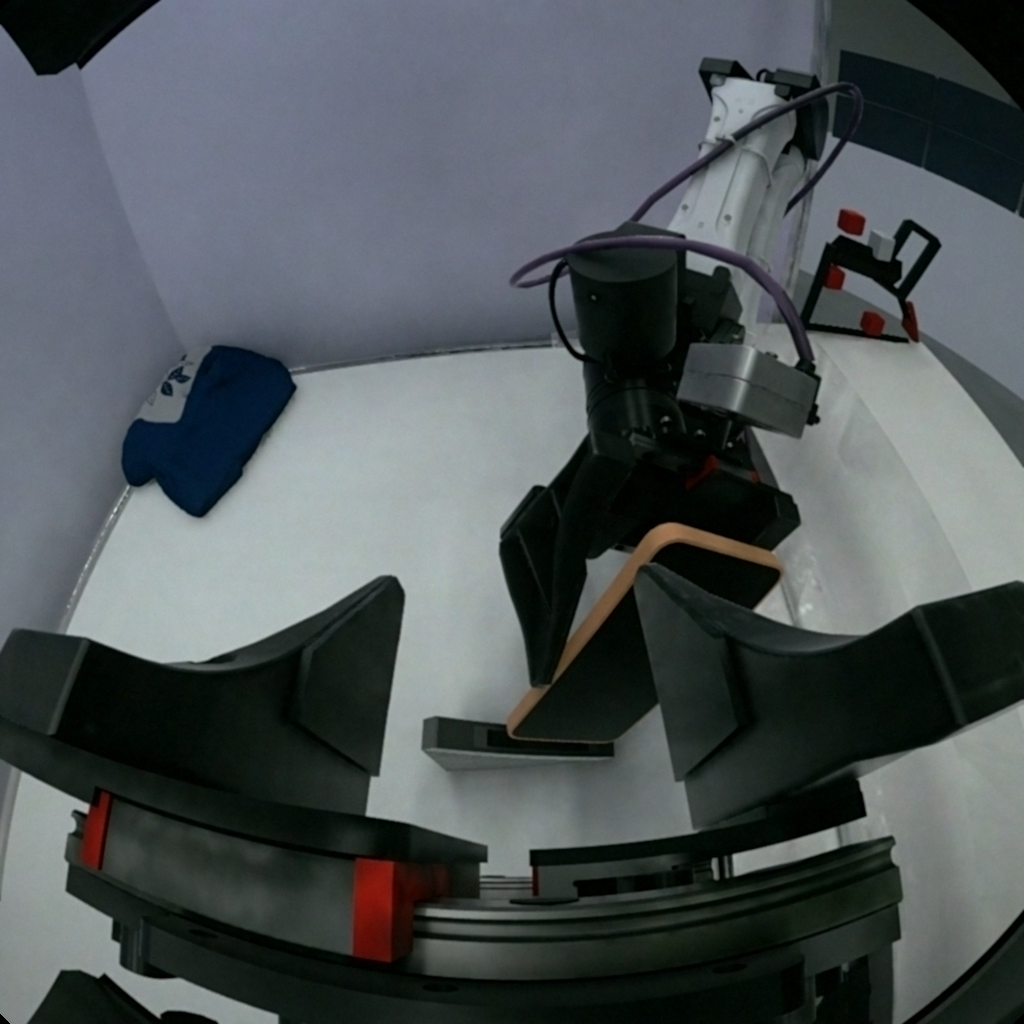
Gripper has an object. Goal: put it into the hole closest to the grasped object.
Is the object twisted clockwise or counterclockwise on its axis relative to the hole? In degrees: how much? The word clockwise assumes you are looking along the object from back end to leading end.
clockwise, 2°
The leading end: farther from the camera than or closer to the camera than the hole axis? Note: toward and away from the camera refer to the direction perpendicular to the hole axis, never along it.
closer
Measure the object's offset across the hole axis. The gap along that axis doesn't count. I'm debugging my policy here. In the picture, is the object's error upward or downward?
Upward
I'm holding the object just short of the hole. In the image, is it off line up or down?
up
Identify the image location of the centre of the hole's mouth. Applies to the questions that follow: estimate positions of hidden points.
(541, 741)
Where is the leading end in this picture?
(560, 735)
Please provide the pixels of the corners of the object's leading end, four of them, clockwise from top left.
(509, 725), (605, 731), (608, 743), (511, 738)
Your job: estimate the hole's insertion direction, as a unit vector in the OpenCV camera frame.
[-0.50, 0.46, 0.73]
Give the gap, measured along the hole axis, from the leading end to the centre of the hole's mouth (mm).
25 mm
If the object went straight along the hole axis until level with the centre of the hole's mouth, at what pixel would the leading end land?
(538, 739)
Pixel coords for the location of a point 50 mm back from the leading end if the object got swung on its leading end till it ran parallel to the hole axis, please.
(616, 724)
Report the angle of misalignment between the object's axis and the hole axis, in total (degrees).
21°
